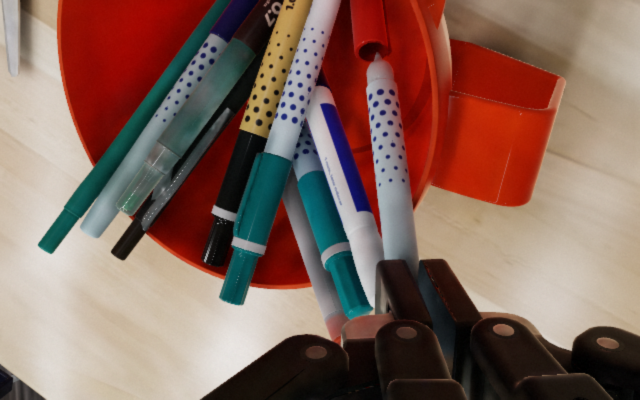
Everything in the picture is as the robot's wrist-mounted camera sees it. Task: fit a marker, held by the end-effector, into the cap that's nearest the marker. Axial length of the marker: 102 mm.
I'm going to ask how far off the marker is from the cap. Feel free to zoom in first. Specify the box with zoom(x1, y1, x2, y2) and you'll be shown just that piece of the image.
zoom(290, 10, 420, 140)
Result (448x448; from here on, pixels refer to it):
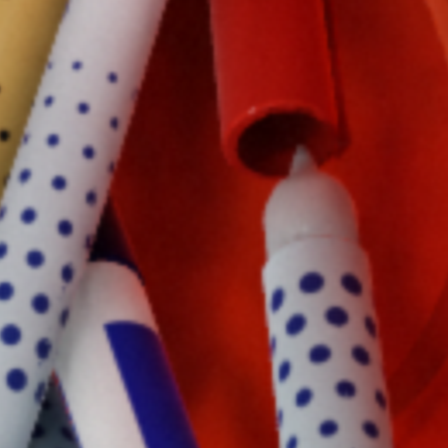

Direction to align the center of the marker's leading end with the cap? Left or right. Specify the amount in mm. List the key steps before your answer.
Leading end at [301, 147], cap at [283, 144]
Gap along the axis ≈ 0.9 mm
Pushed straight in, it lands at [300, 140]
Its miss has a component of 17.4 px right
Scale that way ≈ 10.32 px/mm
Offset = 17.4 / 10.32 = 1.7 mm
So: Left, 1.7 mm

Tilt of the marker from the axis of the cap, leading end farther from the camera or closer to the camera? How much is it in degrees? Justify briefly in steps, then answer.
If it were straight, the marker would be seen about 49° from end-on
It's seen about 49° from end-on
Its tail end leans 49 - 49 = 0°
So: 0 deg

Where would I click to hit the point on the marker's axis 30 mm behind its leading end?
[331, 401]

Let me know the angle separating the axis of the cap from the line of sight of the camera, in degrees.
49 deg

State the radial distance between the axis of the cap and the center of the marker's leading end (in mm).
1.7 mm
